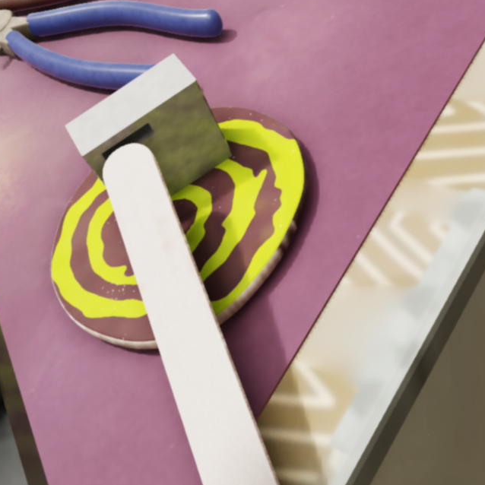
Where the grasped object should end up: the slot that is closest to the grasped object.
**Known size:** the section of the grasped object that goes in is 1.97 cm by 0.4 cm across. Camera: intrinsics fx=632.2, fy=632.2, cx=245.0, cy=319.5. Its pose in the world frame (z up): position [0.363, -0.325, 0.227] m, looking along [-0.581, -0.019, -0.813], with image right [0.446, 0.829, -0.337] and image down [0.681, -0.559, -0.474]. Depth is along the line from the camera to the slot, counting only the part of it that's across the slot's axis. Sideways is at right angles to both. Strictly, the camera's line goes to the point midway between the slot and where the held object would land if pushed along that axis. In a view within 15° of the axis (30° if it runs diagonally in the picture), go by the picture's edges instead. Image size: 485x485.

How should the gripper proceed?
Swing the grasped object's rear end 10° right and 11° toward the camera, pivoting on its leading end. Twist it 2° clockwise, as seen from its rear end. Shift the grasped object 3 mm right and 2 mm away from the camera. Then guide it straight in.

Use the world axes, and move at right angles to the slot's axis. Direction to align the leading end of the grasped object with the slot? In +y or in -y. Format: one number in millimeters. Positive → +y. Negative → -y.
3

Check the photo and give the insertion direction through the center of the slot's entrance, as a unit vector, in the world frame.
[-1.00, 0.00, 0.00]

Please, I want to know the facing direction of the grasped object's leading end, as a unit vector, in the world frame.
[-0.97, 0.19, 0.18]

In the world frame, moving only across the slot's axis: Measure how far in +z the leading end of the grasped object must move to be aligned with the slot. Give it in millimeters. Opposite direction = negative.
-2

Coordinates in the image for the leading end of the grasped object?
(122, 149)

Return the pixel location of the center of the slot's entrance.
(128, 143)

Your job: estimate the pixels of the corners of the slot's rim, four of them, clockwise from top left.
(100, 154), (148, 122), (155, 133), (107, 164)

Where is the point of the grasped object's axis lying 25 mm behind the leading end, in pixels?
(141, 203)

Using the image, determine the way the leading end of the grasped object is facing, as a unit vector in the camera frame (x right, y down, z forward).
[-0.34, -0.84, 0.42]

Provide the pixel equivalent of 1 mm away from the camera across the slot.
2.3

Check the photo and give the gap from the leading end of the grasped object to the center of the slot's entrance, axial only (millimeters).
4

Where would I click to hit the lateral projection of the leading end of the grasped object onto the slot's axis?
(132, 149)
